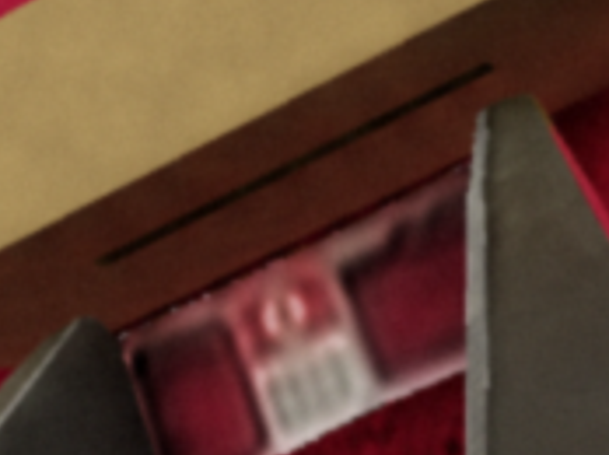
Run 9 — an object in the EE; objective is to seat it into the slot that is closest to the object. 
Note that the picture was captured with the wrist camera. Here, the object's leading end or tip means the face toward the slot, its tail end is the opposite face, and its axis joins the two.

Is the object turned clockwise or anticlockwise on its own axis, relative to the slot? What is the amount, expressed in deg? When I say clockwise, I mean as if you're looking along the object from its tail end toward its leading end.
Clockwise, 9°

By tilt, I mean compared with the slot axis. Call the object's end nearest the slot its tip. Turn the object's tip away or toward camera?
away

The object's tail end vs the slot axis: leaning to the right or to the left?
Right

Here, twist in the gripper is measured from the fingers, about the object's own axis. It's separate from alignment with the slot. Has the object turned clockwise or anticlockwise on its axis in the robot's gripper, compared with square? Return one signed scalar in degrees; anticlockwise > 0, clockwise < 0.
-10

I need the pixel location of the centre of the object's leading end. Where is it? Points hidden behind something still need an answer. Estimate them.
(316, 233)

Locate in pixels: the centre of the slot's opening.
(289, 167)

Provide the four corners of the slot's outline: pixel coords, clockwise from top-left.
(89, 263), (487, 61), (496, 69), (107, 266)

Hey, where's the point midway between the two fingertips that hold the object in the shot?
(312, 261)

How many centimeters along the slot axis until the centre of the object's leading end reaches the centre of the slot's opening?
0.66 cm

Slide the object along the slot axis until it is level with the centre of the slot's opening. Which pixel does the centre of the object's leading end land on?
(293, 166)

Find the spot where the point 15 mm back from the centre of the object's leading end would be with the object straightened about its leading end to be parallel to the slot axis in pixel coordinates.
(373, 403)
